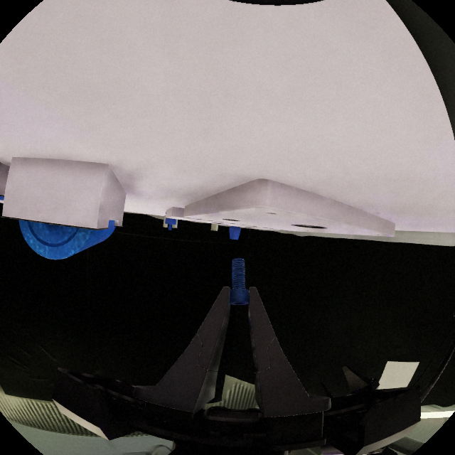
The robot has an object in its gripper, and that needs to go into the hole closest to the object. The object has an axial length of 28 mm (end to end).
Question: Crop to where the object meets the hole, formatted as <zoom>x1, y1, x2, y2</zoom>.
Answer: <zoom>200, 200, 330, 330</zoom>
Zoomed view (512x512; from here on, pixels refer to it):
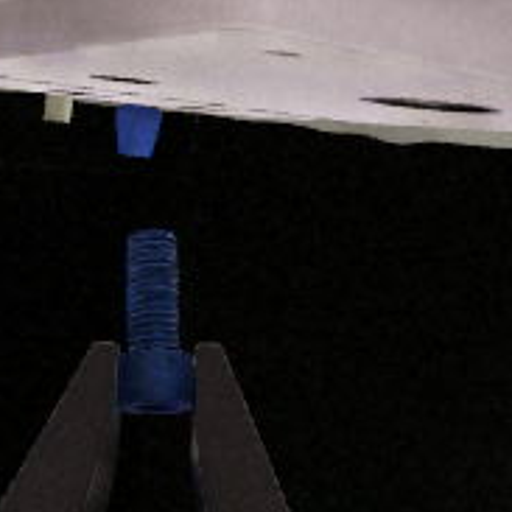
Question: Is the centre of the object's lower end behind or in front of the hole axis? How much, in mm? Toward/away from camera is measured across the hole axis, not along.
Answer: Unclear from this view: somewhere between 8.0 mm in front and 20.0 mm behind. I'd look again from closer, or from another side.
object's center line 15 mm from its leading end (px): (153, 326)
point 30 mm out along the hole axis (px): (105, 261)
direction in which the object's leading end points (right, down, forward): [0.00, -0.86, 0.51]
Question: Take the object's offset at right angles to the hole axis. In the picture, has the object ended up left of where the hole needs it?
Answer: No
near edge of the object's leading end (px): (152, 228)
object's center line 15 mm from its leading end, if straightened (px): (141, 326)
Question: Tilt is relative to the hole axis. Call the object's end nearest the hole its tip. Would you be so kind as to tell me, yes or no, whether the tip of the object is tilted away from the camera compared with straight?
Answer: Yes
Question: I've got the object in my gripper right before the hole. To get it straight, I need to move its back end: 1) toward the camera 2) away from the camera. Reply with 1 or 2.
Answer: 2
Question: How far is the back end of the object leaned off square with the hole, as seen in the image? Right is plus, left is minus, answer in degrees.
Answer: 6.4°
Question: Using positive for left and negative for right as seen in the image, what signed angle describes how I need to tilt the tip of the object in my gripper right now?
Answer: -6.4°
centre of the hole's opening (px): (124, 80)
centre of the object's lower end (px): (152, 238)
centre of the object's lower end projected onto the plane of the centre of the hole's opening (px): (169, 84)
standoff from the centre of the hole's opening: 25.2 mm
